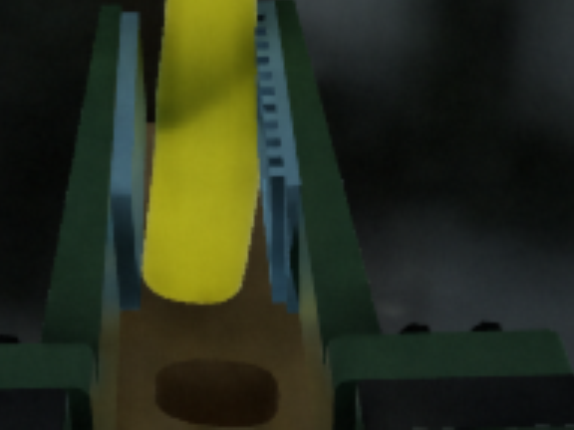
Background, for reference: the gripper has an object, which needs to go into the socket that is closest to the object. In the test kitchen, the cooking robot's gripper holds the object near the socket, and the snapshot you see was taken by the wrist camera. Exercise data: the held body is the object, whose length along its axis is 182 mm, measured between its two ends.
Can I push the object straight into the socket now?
Not yet. Move the object 5.0 mm right and 13.0 mm to the near side. Then slide it straight in.
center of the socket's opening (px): (216, 392)
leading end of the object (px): (195, 293)
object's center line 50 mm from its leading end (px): (204, 89)
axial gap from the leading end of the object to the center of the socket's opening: 11.1 mm
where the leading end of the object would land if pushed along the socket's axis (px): (193, 333)
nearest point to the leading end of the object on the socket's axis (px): (218, 352)
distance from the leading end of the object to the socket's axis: 13.9 mm
